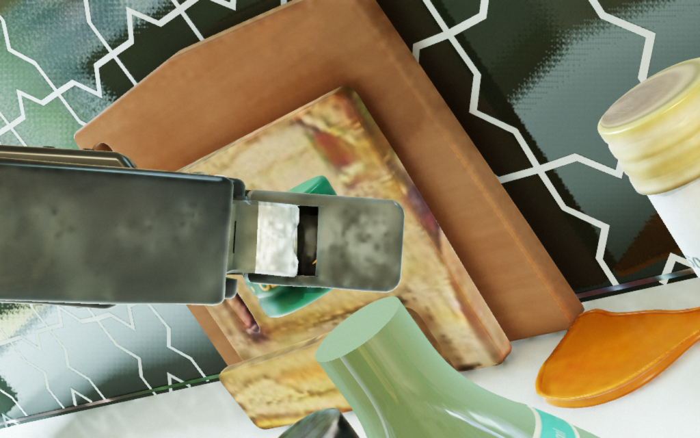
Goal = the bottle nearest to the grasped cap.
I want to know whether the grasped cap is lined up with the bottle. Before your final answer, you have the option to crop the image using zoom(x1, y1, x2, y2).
zoom(220, 170, 460, 410)
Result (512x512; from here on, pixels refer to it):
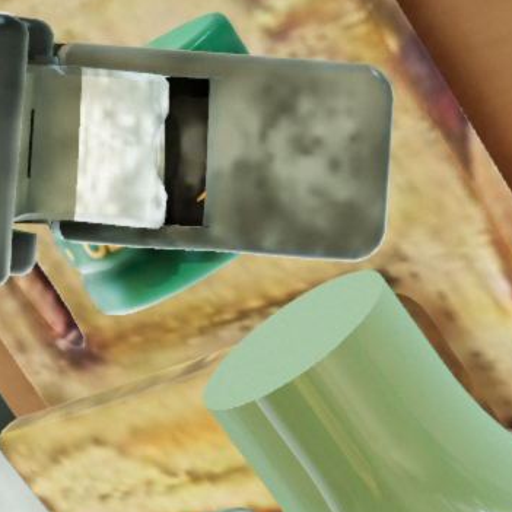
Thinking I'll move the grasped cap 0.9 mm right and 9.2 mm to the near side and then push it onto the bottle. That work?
No. Swing the grasped cap's rear end 3° left and 5° to the near side, pivoting on its leading end. Then make that move, and push it straight on.
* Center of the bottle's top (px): (292, 338)
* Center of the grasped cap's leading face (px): (214, 245)
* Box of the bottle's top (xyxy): [203, 270, 381, 410]
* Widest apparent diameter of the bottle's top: 217 px
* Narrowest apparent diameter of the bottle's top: 65 px
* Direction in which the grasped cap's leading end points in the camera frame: [0.53, 0.84, 0.14]
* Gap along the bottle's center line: 12.0 mm
